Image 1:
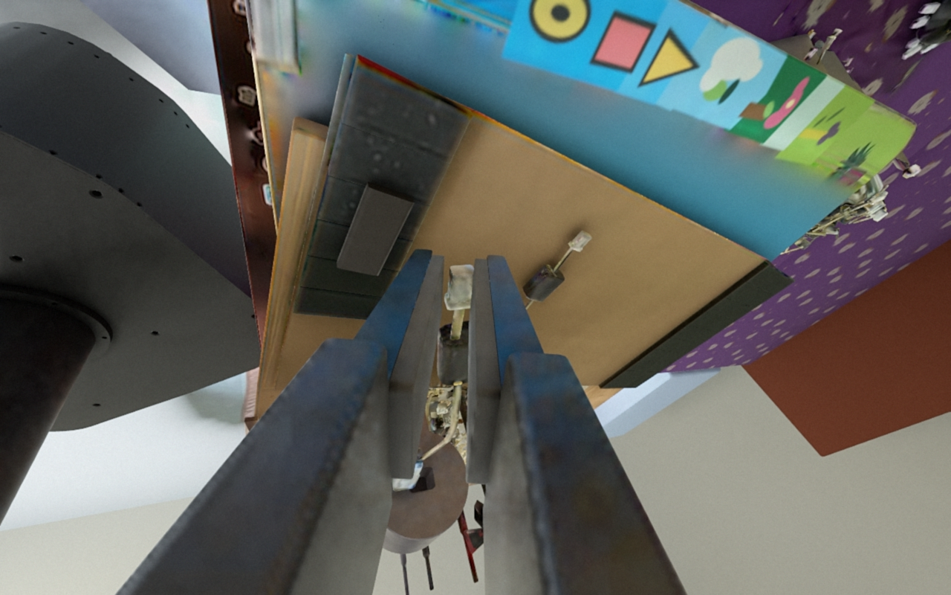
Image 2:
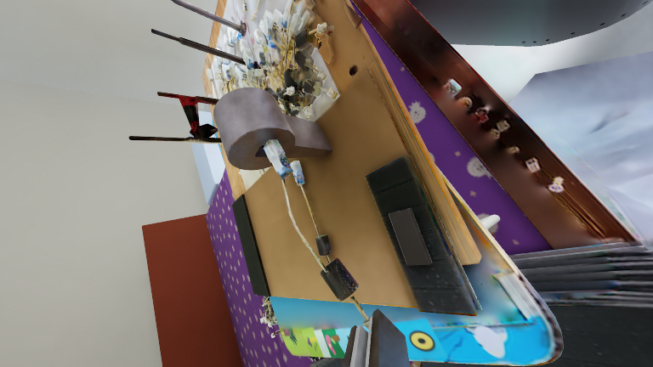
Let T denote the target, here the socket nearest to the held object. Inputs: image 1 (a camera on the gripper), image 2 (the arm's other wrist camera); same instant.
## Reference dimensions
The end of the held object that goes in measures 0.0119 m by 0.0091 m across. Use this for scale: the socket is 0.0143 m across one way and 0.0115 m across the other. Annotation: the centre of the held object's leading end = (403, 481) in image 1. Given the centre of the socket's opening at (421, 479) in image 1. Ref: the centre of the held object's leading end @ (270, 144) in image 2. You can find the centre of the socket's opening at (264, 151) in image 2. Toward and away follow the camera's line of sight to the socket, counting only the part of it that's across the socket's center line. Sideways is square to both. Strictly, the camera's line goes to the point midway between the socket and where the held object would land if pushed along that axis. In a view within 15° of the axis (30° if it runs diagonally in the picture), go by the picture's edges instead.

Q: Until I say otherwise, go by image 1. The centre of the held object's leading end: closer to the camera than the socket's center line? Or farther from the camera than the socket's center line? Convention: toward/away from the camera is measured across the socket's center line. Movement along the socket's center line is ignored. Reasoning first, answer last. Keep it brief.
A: Image 1: leading end at (403, 481), socket at (421, 479)
Image 2: leading end at (270, 144), socket at (264, 151)
Let g be the gap along the axis, d the offset away from image 1's camera, and s the offset to the right in image 1
s ≈ -7.8 mm
In image 1 it looks -6.1 mm out along the axis: 0.33 g + 0.94 d + 0.05 s = -6.1
In image 2 it looks -3.8 mm out along the axis: 0.83 g + 0.54 d + 0.12 s = -3.8
Solving: g = 0.6 mm, d = -6.3 mm
=> closer

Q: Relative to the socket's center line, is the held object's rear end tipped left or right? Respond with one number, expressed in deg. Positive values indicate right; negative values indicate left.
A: -5

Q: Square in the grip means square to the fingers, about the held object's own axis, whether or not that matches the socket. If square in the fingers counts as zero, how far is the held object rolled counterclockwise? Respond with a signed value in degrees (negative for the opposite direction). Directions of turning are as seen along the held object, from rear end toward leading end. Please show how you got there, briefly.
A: Across its leading end, its midline runs from (392, 483) to (413, 479)
Square in the fingers, that would run from (392, 479) to (413, 482)
So it's rolled about 18° counterclockwise
=> 18

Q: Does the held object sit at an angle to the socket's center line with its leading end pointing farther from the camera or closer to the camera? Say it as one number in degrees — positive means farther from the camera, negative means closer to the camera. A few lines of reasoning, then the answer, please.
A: If it were straight, the held object would be seen about 18° from end-on
It's seen about 22° from end-on
Its rear end leans 22 - 18 = 4° farther from the camera, so its leading end points closer to the camera
=> -4

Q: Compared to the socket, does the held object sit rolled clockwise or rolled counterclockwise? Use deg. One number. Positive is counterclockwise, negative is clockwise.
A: 1

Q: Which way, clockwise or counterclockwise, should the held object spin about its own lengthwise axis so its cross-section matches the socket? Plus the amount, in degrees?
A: 1° clockwise
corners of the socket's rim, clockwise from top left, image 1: (407, 470), (432, 466), (435, 488), (409, 493)
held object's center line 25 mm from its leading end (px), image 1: (410, 460)
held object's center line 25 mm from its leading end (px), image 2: (285, 170)
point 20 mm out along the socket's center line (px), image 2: (272, 172)
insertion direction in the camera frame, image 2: [-0.43, -0.85, 0.31]
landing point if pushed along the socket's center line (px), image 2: (269, 143)
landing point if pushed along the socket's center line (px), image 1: (402, 481)

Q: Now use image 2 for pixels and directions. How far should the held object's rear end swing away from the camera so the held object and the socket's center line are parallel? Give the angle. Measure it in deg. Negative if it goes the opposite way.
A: -2

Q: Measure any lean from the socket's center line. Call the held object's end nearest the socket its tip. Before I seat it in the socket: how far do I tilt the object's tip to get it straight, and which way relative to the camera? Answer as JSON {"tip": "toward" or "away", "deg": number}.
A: {"tip": "away", "deg": 2}
